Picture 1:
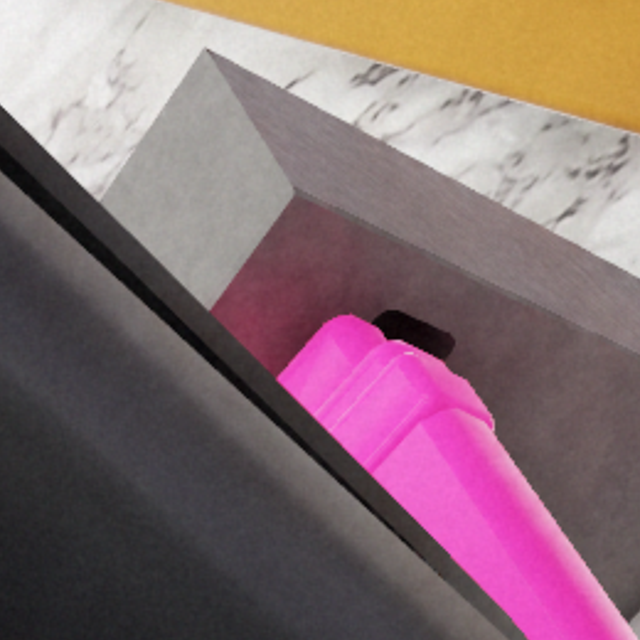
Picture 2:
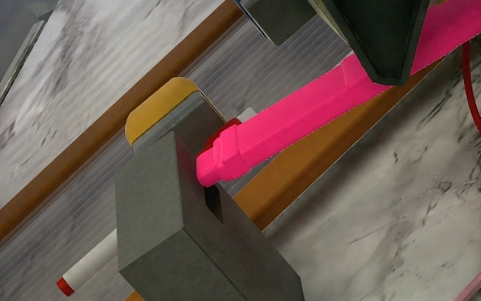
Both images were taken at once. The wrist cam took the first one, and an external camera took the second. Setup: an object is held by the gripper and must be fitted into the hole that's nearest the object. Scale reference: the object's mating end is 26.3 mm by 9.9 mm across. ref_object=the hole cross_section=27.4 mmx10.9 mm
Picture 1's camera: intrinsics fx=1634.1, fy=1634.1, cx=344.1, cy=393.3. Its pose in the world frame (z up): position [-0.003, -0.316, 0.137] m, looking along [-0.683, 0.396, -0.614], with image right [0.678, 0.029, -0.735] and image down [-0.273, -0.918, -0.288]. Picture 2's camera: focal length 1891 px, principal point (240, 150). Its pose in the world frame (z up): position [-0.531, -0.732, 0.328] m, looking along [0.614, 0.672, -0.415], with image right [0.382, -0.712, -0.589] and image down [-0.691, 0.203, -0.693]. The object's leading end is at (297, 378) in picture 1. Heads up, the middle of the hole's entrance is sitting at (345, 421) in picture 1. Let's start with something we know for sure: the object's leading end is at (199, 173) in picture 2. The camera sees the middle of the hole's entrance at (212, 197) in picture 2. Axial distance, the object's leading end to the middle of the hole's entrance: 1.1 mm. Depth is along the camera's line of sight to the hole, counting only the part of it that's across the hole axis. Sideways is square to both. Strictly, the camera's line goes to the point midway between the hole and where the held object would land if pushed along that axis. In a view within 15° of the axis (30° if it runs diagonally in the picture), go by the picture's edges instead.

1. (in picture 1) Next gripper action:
Swing the object's rear end 4° nearer to the camera, pivoting on its leading end. Twist it 5° anticlockwise, as seen from its rear end. Shift the object 2.1 mm to the right and 9.8 mm further from the camera. Then push it straight in.
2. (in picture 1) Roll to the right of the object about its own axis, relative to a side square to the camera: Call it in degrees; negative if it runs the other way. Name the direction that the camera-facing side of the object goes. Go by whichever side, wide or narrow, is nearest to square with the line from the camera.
-25
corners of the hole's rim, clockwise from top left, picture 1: (385, 304), (462, 339), (309, 527), (230, 502)
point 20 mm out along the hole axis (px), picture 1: (419, 553)
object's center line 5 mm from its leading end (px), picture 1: (316, 411)
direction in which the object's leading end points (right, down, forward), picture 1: [-0.40, -0.63, 0.66]
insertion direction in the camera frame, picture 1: [-0.35, -0.61, 0.71]
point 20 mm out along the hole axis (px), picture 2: (256, 167)
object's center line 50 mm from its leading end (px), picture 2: (314, 105)
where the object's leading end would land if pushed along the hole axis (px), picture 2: (196, 175)
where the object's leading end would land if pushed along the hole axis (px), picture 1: (293, 371)
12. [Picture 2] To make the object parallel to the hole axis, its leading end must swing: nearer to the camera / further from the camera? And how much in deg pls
further, 1°
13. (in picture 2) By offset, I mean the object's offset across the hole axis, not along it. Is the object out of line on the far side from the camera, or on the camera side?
On the camera side, 1.2 mm.
